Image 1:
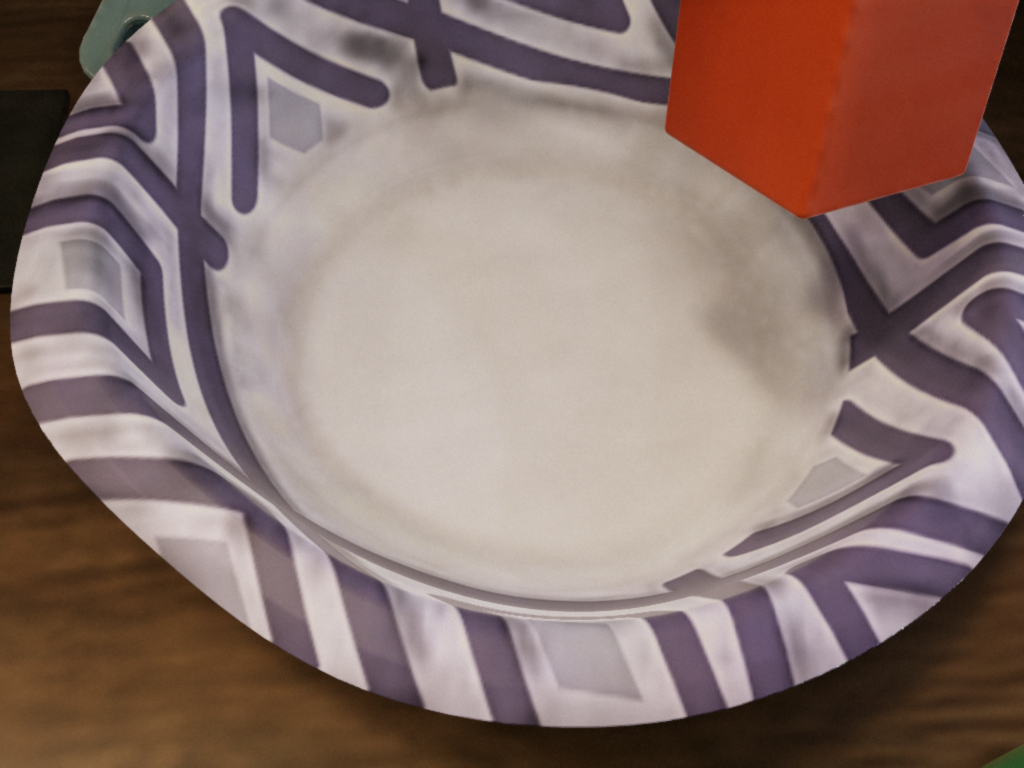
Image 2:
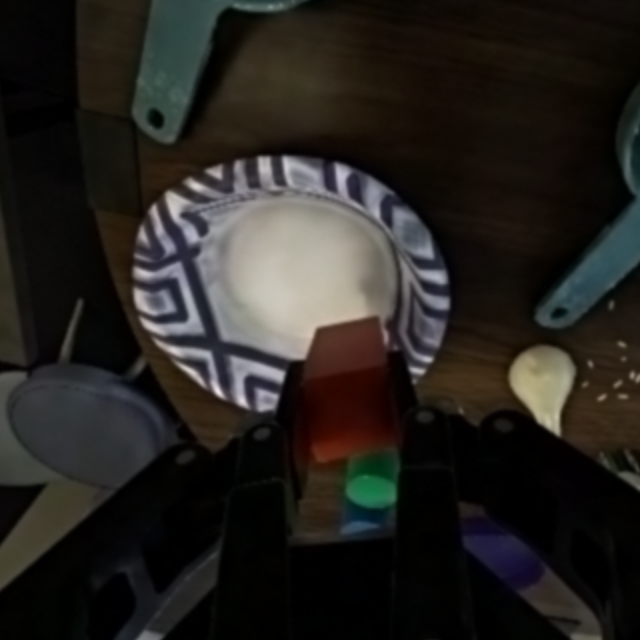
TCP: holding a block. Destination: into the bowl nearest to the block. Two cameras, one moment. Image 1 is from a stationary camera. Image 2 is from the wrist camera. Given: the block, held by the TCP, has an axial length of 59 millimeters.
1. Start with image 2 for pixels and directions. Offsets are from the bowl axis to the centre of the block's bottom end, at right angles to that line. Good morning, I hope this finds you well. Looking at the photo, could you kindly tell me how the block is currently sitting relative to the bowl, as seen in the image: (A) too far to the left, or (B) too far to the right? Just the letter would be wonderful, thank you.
B
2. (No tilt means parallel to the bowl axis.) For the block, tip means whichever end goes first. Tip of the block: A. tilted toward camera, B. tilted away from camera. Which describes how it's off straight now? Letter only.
B
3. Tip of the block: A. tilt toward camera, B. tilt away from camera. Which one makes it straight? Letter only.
A
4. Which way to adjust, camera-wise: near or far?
Near.
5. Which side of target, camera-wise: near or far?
Far.
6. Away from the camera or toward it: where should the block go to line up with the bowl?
Toward it
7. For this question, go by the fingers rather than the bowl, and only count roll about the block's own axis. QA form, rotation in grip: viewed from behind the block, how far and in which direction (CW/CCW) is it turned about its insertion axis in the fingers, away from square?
7° CCW
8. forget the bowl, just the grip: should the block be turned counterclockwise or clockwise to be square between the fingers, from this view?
clockwise
